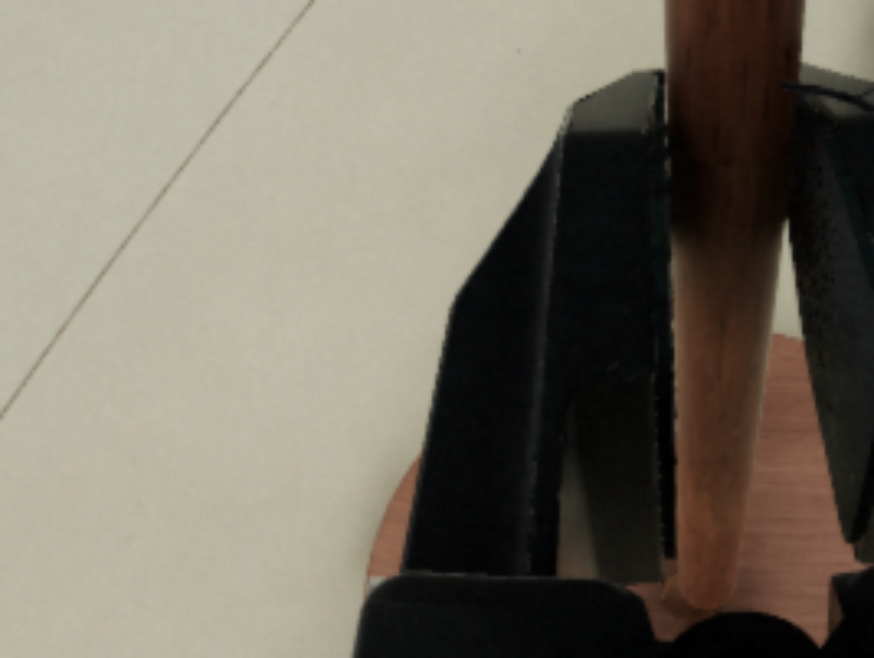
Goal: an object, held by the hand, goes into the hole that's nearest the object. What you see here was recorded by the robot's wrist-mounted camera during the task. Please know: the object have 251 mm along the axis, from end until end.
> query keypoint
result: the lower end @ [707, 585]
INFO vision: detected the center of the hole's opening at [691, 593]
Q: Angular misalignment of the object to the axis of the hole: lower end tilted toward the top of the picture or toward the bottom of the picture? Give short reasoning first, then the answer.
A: Lower end at [707, 585]
50 mm back along its center line: [712, 510]
If it were straight, that would be at [712, 522]
The difference has a component of 12.0 px toward the top of the picture
At about 5.17 px/mm, that's 12.0 / 5.17 = 2.3 mm
Its tail end leans asin(2.3 / 50) = 3° that way, so its lower end points toward the bottom of the picture
Answer: Down
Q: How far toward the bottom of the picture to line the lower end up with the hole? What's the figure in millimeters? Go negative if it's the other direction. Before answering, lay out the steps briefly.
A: Lower end at [707, 585], hole at [691, 593]
Gap along the axis ≈ 2.6 mm
Pushed straight in, it lands at [707, 588]
Its miss has a component of 5.1 px toward the top of the picture
Scale that way ≈ 4.11 px/mm
Offset = 5.1 / 4.11 = 1.2 mm
Answer: 1.2
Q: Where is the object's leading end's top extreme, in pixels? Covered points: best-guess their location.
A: [706, 561]
